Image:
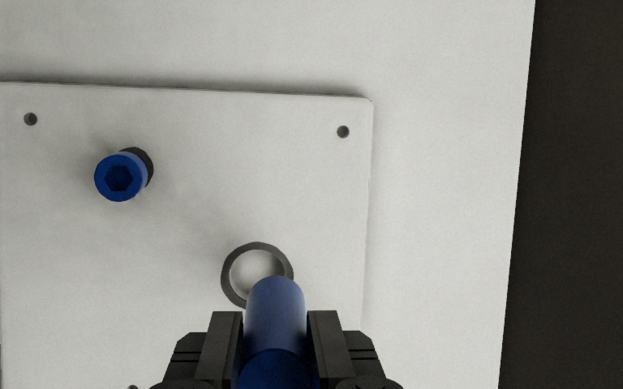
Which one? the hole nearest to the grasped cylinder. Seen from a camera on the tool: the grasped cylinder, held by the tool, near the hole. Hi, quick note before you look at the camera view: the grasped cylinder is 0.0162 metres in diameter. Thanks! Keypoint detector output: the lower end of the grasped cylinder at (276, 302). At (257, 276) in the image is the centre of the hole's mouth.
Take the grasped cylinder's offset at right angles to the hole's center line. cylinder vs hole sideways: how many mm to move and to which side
5.8 mm, left
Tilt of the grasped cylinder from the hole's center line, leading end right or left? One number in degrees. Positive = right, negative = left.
0
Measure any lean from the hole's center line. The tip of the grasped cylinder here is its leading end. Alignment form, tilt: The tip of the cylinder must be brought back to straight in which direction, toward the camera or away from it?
The tip must be brought back 2° away from the camera.
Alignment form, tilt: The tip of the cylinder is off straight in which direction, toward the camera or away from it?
The tip is off straight by 2° toward the camera.
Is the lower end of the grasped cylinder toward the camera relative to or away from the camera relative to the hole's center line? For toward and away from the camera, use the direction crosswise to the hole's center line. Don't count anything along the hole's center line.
Away
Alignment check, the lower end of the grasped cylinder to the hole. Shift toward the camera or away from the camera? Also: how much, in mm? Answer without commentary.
Toward, 2.4 mm
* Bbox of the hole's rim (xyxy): [229, 249, 285, 303]
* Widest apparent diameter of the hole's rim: 57 px
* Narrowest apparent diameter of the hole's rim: 54 px
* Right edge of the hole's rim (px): (285, 277)
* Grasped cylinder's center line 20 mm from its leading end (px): (275, 330)
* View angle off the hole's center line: 17°
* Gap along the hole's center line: 16.2 mm
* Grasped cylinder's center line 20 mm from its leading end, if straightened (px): (276, 328)
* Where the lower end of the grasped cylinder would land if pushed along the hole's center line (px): (275, 285)
